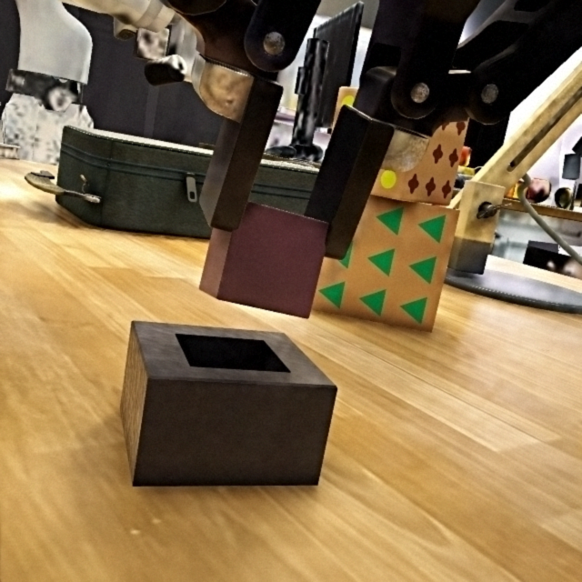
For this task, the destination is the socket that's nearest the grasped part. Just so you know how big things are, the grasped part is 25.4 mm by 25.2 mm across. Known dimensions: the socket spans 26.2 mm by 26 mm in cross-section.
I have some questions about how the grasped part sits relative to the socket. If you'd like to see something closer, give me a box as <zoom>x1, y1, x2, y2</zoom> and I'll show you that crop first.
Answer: <zoom>120, 170, 340, 390</zoom>
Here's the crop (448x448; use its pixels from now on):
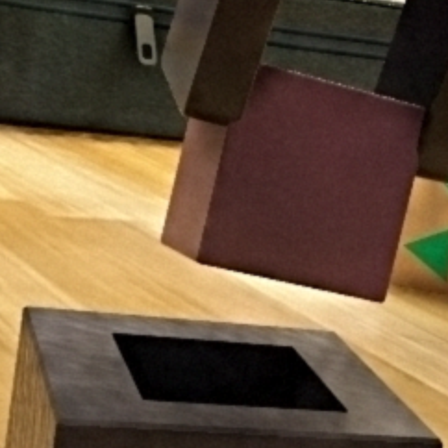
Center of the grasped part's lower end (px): (267, 272)
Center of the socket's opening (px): (225, 370)
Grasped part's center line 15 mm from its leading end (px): (293, 163)
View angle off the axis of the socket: 72°
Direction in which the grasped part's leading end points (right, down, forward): [-0.23, 0.97, 0.02]
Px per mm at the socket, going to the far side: 2.3
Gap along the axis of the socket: 12 mm
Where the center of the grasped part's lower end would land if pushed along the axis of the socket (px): (252, 360)
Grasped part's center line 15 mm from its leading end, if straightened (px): (285, 163)
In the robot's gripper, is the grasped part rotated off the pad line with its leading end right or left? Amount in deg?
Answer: 0°
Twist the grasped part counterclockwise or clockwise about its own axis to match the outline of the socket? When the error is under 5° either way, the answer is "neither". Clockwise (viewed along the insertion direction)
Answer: neither
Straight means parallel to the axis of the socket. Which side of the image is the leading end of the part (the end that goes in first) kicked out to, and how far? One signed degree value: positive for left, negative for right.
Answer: 4°
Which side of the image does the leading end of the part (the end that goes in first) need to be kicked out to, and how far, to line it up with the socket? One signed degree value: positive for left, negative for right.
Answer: -4°
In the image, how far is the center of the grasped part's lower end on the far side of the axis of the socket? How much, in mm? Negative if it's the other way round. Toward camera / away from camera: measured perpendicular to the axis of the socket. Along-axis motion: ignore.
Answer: 6
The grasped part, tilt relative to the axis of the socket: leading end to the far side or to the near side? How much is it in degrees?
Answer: 10° to the near side
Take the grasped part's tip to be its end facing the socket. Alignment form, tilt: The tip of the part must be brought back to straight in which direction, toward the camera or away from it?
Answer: The tip must be brought back 10° away from the camera.
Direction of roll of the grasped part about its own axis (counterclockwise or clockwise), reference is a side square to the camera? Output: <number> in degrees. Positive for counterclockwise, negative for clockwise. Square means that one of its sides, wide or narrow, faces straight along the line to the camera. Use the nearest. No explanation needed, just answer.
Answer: 16
